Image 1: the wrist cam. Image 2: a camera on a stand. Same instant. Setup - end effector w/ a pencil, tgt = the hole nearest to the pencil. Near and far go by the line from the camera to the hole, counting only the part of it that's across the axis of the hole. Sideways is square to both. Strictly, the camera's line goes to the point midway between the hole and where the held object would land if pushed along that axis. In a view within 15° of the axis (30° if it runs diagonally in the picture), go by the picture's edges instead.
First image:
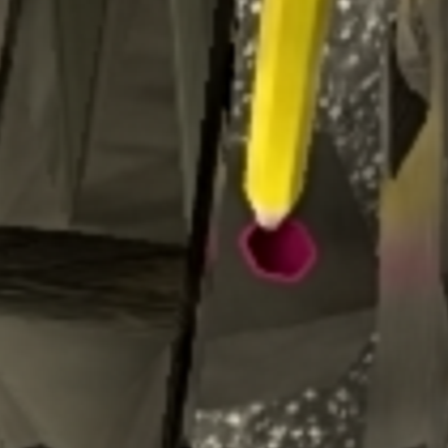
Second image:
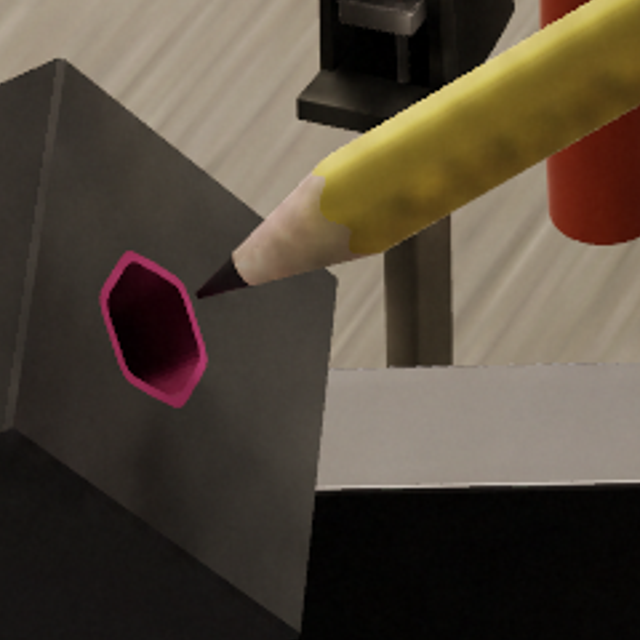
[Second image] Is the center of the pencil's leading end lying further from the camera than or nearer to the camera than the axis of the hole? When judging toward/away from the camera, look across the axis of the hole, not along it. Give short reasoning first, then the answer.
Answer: The second image: leading end at (197,295), hole at (154,329)
The first image: leading end at (267,234), hole at (278,247)
Let g be the gap along the axis, d the offset away from the second image's camera, and s the offset downward in the second image
s ≈ -1.0 mm
In the second image it looks 3.5 mm out along the axis: 0.81 g + 0.58 d = 3.5
In the first image it looks -2.2 mm across the axis (right is positive): -1.0 d + 0.01 s = -2.2
Solving: g = 2.8 mm, d = 2.2 mm
=> Further
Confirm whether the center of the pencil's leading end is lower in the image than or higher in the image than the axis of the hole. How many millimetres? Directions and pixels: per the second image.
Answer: 1.0 mm higher
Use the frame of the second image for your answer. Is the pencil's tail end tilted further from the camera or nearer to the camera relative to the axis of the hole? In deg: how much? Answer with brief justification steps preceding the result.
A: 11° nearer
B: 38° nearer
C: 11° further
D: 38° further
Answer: Leading end at (197,295)
30 mm back along its center line: (571,78)
If it were straight, that would be at (563,149)
The difference has a component of 44.4 px further from the camera
At about 7.97 px/mm, that's 44.4 / 7.97 = 5.6 mm
Its tail end leans asin(5.6 / 30) = 11° that way, so its leading end points nearer to the camera
=> C
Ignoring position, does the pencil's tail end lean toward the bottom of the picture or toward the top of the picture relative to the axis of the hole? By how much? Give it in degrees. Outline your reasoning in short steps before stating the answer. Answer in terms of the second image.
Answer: Leading end at (197,295)
30 mm back along its center line: (571,78)
If it were straight, that would be at (563,149)
The difference has a component of 63.6 px toward the top of the picture
At about 15.99 px/mm, that's 63.6 / 15.99 = 4.0 mm
Its tail end leans asin(4.0 / 30) = 8° that way, so its leading end points toward the bottom of the picture
=> 8° up
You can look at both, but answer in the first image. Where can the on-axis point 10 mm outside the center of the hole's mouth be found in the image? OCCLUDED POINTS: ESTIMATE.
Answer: (301,211)
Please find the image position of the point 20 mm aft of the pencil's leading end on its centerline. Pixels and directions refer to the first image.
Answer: (277,157)
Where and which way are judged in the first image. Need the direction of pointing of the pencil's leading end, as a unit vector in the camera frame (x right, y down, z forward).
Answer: [-0.02, 0.68, 0.73]
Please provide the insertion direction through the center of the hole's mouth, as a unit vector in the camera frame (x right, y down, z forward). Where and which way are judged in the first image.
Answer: [-0.24, 0.68, 0.69]
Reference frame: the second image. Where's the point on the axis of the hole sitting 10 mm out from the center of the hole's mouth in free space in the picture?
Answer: (270,283)
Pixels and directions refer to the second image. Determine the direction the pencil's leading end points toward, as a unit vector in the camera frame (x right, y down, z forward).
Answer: [-0.80, 0.41, 0.43]
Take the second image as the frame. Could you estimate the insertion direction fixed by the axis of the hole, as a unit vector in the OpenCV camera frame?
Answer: [-0.77, 0.24, 0.58]
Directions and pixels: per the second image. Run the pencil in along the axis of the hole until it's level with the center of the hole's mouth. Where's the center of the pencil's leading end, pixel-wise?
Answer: (166,308)
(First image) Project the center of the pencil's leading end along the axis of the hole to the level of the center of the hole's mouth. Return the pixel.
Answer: (261,244)
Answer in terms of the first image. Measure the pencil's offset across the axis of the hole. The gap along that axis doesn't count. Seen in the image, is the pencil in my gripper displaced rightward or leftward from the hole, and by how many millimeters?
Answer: Leftward, 2.3 mm
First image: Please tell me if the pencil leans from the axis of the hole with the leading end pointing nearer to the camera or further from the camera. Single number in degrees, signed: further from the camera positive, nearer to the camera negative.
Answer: +8
